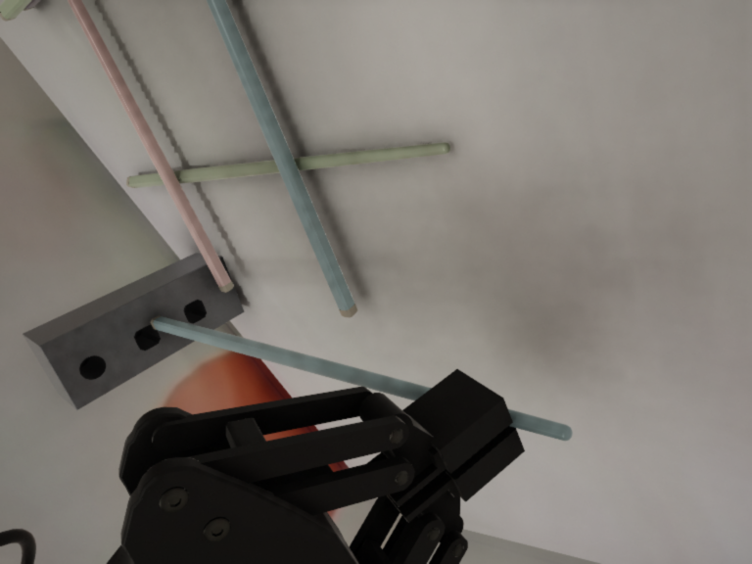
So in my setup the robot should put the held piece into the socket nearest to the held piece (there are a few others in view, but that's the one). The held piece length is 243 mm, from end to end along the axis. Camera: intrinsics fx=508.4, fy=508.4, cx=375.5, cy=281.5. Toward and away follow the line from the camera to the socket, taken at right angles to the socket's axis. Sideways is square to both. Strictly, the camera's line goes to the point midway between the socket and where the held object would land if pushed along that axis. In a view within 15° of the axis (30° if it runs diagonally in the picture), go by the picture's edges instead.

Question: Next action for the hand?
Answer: Swing the held piece's rear end 4° away from the camera, pivoting on its leading end. Shift the held piece 10 mm down in the image. Then push it straight in.

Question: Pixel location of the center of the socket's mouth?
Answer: (147, 337)

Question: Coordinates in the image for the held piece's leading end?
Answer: (157, 322)

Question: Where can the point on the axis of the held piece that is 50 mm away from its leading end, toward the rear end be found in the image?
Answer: (194, 332)

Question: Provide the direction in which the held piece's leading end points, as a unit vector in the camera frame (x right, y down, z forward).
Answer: [-0.69, -0.04, 0.72]

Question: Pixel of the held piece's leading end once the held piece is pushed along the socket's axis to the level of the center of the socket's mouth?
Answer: (156, 322)
